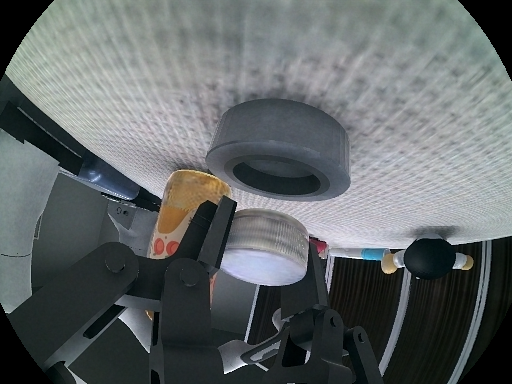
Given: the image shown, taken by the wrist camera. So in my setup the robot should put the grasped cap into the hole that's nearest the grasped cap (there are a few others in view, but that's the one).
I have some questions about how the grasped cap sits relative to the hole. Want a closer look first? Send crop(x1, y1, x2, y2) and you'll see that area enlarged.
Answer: crop(200, 130, 370, 300)
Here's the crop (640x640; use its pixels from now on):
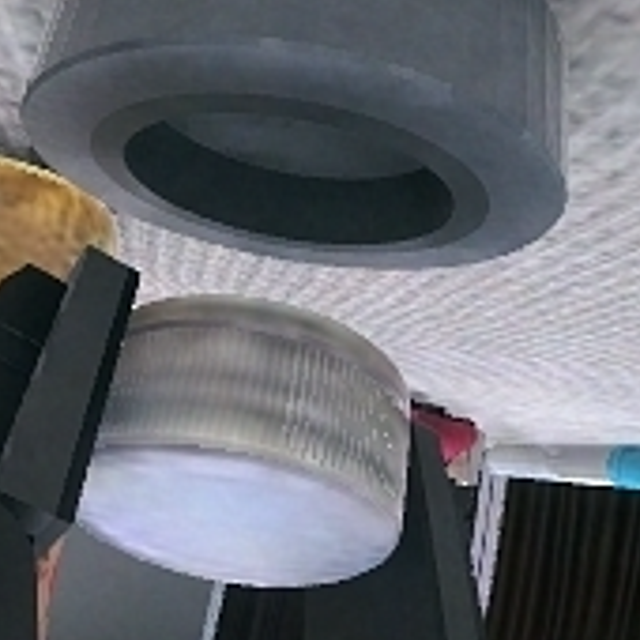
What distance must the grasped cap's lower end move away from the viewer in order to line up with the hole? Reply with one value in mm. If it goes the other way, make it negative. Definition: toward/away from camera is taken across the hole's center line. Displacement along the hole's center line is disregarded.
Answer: -4
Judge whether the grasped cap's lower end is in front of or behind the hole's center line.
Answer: behind
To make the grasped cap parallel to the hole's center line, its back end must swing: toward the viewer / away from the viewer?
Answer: away
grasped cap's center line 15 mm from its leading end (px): (224, 509)
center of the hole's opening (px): (286, 191)
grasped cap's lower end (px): (246, 399)
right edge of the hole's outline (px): (448, 221)
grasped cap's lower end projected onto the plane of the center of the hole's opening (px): (283, 201)
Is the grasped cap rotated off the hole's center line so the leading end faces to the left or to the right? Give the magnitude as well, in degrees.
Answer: 0 deg
